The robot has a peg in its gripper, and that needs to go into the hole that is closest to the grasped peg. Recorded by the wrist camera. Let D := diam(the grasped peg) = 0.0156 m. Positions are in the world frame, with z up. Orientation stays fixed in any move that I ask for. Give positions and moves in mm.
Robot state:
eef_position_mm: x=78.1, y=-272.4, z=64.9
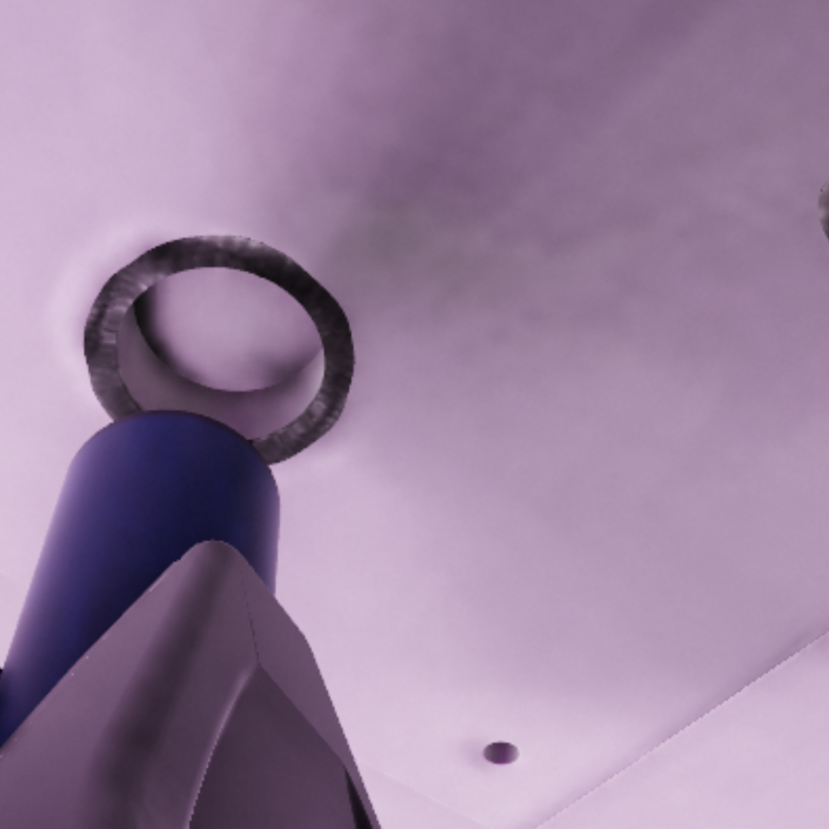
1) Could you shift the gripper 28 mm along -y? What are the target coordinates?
x=78.1, y=-300.4, z=64.9
